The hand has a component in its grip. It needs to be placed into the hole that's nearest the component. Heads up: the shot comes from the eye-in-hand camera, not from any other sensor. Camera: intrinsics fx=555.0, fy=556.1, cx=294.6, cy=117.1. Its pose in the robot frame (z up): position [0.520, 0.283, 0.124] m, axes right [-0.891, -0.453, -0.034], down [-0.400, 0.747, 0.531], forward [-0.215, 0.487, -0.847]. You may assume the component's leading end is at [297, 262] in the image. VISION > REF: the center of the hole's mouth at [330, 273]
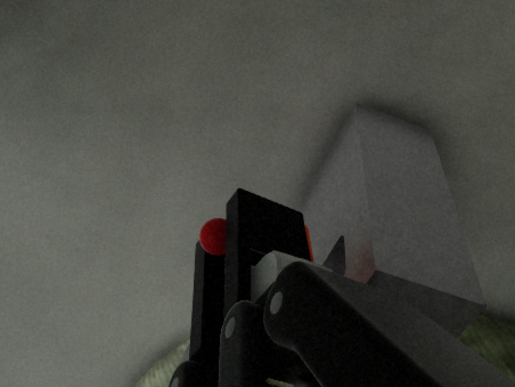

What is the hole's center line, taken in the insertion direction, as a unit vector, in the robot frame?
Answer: [-1.00, -0.08, 0.00]
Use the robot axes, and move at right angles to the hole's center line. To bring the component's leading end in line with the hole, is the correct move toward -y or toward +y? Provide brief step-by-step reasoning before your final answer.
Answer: Move toward the bottom of the picture ≈ -0.1 mm, along [-0.05, 0.71, 0.70]
Move away from the viewer ≈ 3.1 mm, along [-0.05, 0.70, -0.71]
y: -0.1 × 0.71 + 3.1 × 0.7 = 2.1 mm
Answer: +y
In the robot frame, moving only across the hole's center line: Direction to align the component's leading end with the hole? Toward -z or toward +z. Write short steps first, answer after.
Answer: Move toward the bottom of the picture ≈ -0.1 mm, along [-0.05, 0.71, 0.70]
Move away from the viewer ≈ 3.1 mm, along [-0.05, 0.70, -0.71]
z: -0.1 × 0.7 + 3.1 × -0.71 = -2.3 mm
Answer: -z
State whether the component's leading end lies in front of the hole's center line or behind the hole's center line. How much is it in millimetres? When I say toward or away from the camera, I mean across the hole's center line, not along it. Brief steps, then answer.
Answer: Leading end at [297, 262], hole at [330, 273]
Gap along the axis ≈ 11.7 mm
Pushed straight in, it lands at [334, 274]
Its miss has a component of 3.4 px toward the viewer
Scale that way ≈ 1.1 px/mm
Offset = 3.4 / 1.1 = 3.1 mm
Answer: 3.1 mm in front
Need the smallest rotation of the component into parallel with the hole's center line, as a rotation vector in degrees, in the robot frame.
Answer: [-1, 9, 10]
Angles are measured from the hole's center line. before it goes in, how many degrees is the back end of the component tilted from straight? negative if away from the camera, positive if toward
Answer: +14°
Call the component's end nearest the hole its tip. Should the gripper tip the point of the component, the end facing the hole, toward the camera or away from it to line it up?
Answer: Toward the camera
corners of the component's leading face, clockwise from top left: [311, 223], [318, 265], [283, 303], [278, 260]
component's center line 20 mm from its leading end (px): [237, 242]
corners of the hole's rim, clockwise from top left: [343, 230], [346, 274], [317, 317], [317, 272]
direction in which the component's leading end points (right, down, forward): [0.84, 0.38, 0.39]
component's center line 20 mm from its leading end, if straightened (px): [232, 242]
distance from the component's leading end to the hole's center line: 3.1 mm
